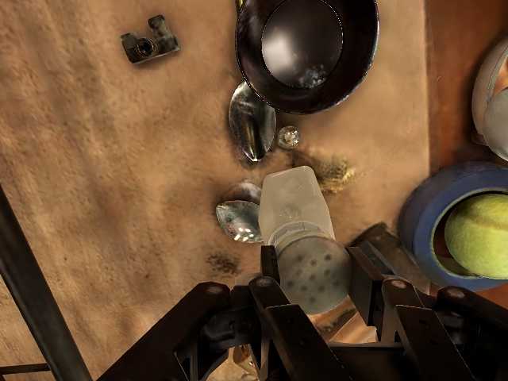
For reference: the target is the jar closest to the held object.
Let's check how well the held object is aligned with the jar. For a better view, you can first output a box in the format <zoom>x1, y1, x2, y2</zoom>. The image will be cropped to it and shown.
<zoom>260, 200, 380, 320</zoom>
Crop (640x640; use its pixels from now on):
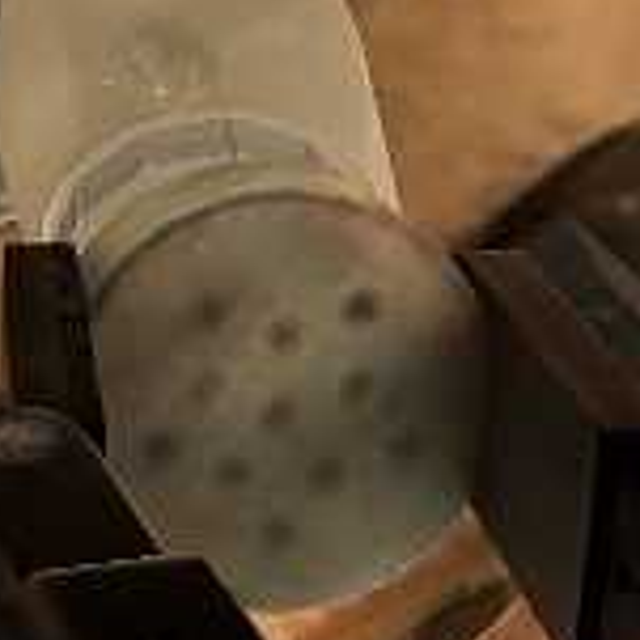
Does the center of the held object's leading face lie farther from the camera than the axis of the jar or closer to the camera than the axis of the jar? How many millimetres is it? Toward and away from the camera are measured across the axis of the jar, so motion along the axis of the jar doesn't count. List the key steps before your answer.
Leading end at x=248, y=353, jar at x=219, y=304
Gap along the axis ≈ 7.0 mm
Pushed straight on, it lands at x=241, y=315
Its miss has a component of 13.4 px farther from the camera
Scale that way ≈ 8.24 px/mm
Offset = 13.4 / 8.24 = 1.6 mm
Answer: farther, 1.6 mm
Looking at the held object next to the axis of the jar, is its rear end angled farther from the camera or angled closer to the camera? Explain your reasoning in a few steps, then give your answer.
Leading end at x=248, y=353
10 mm back along its center line: x=268, y=386
If it were straight, that would be at x=258, y=413
The difference has a component of 23.0 px closer to the camera
At about 8.87 px/mm, that's 23.0 / 8.87 = 2.6 mm
Its rear end leans asin(2.6 / 10) = 15° that way, so its leading end points farther from the camera
Answer: closer
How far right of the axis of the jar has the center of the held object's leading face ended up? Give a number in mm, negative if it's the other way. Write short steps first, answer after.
Leading end at x=248, y=353, jar at x=219, y=304
Gap along the axis ≈ 7.0 mm
Pushed straight on, it lands at x=241, y=315
Its miss has a component of 20.0 px right
Scale that way ≈ 9.64 px/mm
Offset = 20.0 / 9.64 = 2.1 mm
Answer: 2.1
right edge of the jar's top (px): x=391, y=281
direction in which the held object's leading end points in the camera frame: [-0.02, -0.08, 1.00]
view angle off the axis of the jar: 33°
